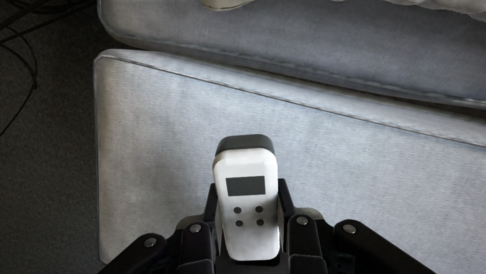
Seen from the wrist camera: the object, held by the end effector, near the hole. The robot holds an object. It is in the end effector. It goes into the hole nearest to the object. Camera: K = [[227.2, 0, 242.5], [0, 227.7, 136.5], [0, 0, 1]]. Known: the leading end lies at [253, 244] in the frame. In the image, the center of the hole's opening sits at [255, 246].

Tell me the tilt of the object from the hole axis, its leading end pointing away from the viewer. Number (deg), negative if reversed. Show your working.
Leading end at [253, 244]
50 mm back along its center line: [247, 187]
If it were straight, that would be at [248, 192]
The difference has a component of 5.1 px away from the viewer
At about 1.21 px/mm, that's 5.1 / 1.21 = 4.2 mm
Its back end leans asin(4.2 / 50) = 5° that way, so its leading end points toward the viewer
=> -5
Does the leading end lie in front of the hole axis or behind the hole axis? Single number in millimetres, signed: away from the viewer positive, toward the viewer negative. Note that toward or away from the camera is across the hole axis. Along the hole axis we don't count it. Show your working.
Leading end at [253, 244], hole at [255, 246]
Gap along the axis ≈ 6.3 mm
Pushed straight in, it lands at [254, 250]
Its miss has a component of 4.0 px toward the viewer
Scale that way ≈ 1.31 px/mm
Offset = 4.0 / 1.31 = 3.1 mm
=> -3.1
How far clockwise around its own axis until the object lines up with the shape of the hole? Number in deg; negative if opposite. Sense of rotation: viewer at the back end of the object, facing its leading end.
5
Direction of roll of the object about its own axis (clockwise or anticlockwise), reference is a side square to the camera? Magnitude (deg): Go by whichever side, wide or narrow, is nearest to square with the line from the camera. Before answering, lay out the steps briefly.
Across its leading end, its midline runs from [235, 245] to [272, 244]
Square to the camera, that would run from [235, 246] to [272, 242]
So it's rolled about 4° clockwise
=> clockwise, 4 degrees
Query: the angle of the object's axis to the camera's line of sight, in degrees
38 degrees
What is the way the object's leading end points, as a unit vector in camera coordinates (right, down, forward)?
[0.09, 0.89, 0.44]
